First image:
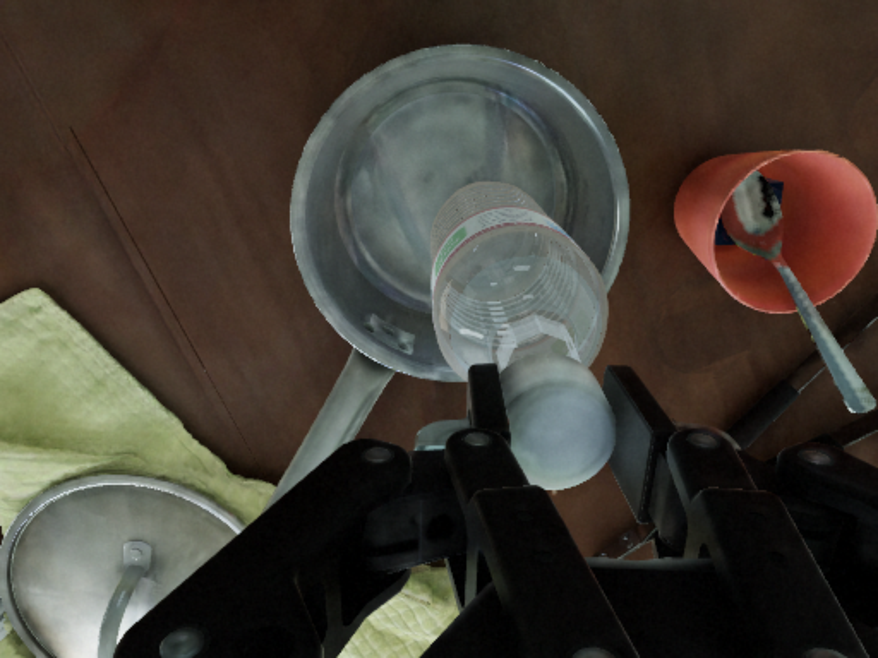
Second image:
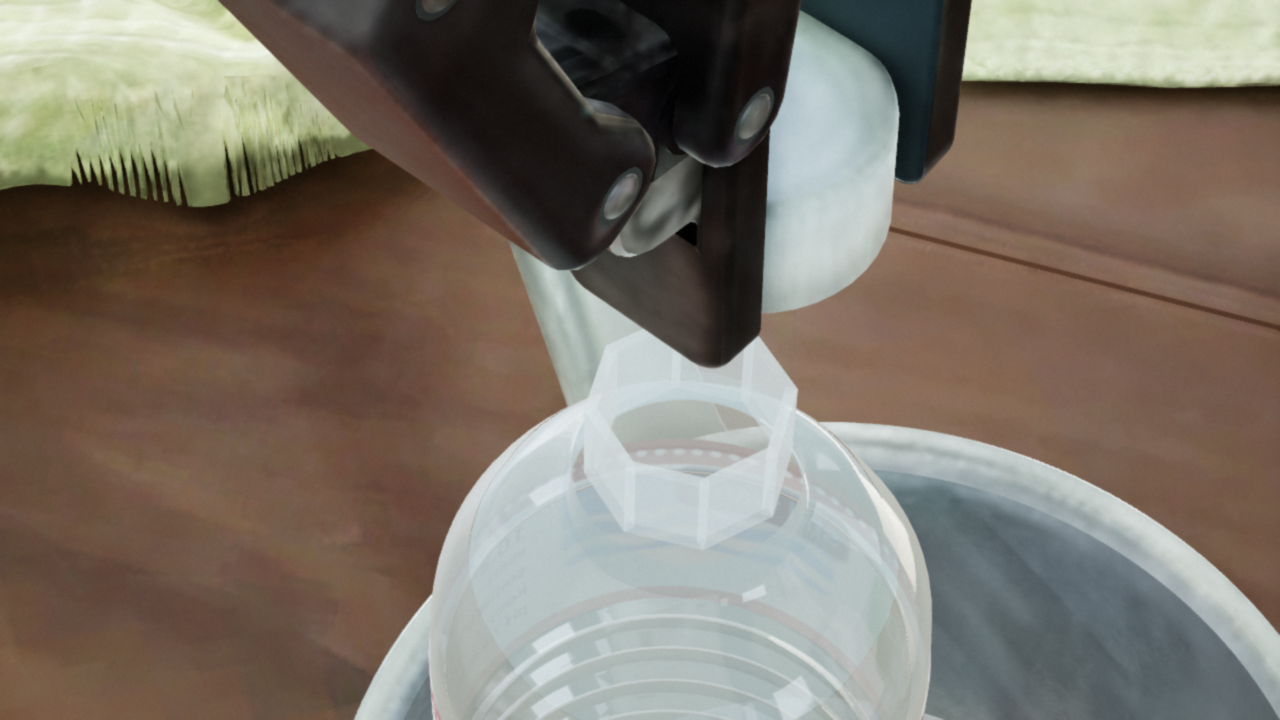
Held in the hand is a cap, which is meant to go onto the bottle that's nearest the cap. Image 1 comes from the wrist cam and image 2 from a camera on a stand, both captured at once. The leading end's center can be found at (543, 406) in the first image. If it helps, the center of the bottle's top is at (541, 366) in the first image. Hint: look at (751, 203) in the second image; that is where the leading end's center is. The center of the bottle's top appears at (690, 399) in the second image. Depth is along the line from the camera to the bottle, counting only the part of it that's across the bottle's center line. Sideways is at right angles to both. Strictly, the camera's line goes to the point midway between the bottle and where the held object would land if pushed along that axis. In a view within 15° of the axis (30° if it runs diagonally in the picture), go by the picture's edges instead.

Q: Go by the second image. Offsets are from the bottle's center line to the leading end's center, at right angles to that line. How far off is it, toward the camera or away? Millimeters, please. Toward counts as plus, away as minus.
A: -2.3 mm
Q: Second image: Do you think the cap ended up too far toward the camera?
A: No
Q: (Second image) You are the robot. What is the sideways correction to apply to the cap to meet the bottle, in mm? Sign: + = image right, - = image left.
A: -5.5 mm
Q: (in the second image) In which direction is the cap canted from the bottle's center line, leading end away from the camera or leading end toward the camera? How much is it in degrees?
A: 0°
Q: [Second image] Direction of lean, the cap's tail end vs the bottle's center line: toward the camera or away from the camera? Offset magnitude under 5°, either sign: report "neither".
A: neither
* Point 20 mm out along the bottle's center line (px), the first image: (553, 394)
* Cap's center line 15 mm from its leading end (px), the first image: (554, 435)
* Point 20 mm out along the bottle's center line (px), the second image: (695, 293)
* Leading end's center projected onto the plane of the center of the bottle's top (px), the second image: (739, 385)
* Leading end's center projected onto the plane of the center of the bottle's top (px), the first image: (525, 357)
